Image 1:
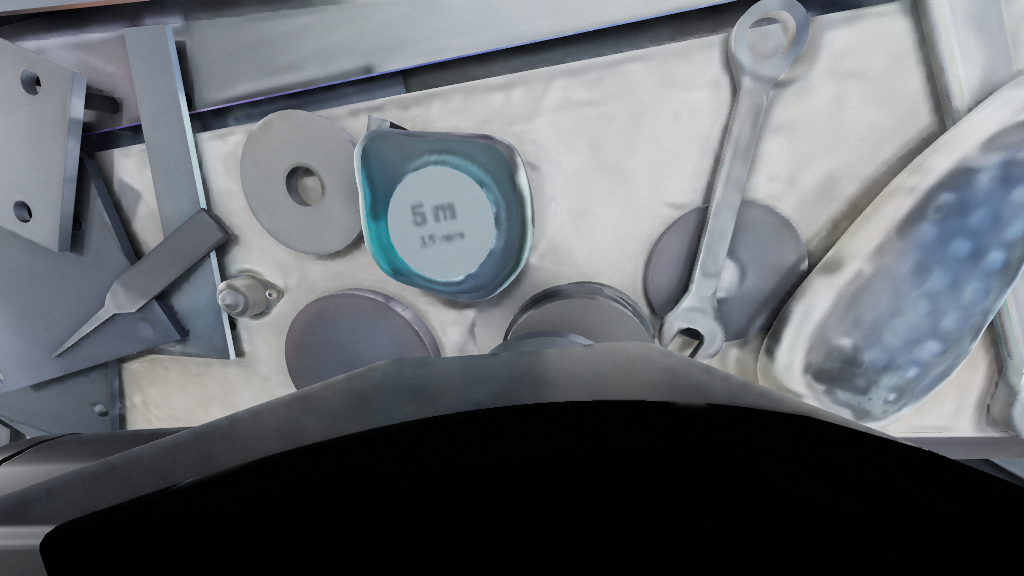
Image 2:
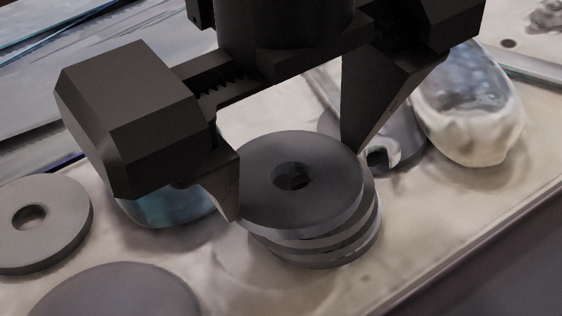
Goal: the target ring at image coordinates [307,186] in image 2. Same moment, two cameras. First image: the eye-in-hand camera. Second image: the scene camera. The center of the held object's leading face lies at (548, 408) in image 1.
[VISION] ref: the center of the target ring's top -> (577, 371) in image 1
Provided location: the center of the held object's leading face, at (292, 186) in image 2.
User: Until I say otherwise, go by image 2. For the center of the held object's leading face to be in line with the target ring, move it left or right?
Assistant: right
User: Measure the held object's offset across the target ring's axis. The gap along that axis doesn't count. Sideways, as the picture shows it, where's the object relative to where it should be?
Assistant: Too far left
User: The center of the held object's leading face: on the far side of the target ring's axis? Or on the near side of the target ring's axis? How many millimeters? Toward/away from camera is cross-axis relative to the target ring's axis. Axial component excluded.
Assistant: near side, 14.2 mm
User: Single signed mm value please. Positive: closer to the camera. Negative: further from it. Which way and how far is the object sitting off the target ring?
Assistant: 14.2
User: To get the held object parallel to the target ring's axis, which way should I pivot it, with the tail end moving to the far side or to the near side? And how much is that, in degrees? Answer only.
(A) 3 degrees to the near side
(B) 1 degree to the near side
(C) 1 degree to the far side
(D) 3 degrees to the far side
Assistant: A
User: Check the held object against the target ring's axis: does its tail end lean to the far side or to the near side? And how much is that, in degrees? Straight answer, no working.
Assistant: far side, 3 degrees
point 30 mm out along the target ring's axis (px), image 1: (582, 411)
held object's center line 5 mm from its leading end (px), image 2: (291, 179)
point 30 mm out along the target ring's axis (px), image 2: (304, 148)
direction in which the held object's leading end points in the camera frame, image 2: [0.06, 0.74, 0.67]
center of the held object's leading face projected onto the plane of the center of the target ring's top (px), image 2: (294, 207)
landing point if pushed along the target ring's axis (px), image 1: (548, 385)
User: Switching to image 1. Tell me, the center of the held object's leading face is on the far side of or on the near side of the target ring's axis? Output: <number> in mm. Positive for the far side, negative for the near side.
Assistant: 8.1
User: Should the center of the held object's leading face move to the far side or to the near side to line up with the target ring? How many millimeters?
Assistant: near side, 8.1 mm
